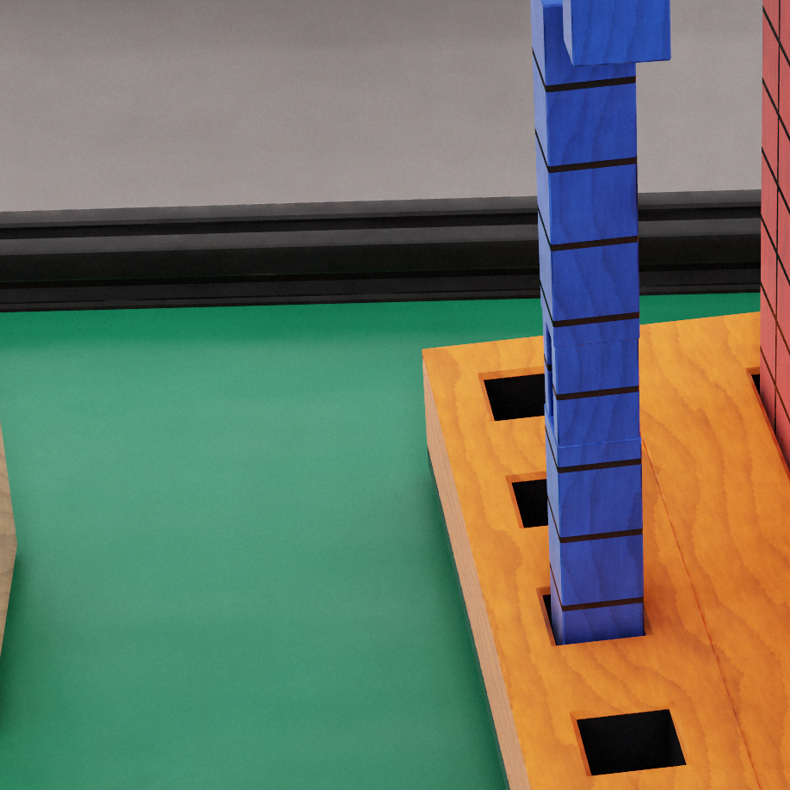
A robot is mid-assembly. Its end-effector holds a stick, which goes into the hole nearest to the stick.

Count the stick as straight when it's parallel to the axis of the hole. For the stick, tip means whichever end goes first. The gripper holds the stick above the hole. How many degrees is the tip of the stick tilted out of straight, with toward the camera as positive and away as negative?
+10°

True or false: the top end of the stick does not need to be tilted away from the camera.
True

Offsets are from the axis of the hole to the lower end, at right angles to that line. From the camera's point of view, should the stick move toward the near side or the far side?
Toward the near side.

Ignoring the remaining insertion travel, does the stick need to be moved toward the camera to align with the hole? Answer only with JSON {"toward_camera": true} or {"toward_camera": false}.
{"toward_camera": true}

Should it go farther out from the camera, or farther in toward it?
Farther in toward the camera, 2.8 mm.
